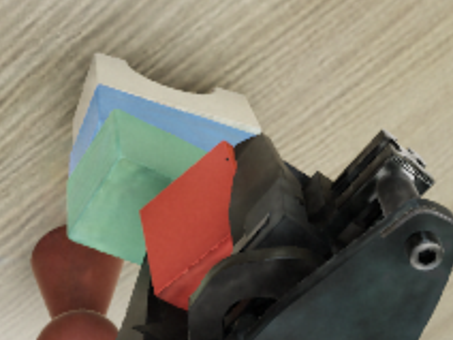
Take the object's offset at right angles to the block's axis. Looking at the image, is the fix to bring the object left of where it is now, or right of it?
The fix is to bring it left.

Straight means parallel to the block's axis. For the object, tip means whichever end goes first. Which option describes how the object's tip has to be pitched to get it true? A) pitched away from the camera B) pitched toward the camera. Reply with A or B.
A

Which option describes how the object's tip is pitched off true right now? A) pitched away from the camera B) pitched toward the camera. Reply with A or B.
B

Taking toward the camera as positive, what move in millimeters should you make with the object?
-12 mm

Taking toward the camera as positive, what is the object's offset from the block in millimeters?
12 mm

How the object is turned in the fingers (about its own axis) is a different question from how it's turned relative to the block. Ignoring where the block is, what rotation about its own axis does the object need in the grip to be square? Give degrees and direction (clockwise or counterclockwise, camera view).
9° counterclockwise

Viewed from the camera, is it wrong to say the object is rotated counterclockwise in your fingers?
Yes

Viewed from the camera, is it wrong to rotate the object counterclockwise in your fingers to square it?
No

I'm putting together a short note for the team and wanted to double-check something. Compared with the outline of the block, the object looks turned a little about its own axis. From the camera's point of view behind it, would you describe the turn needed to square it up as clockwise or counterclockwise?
Counterclockwise
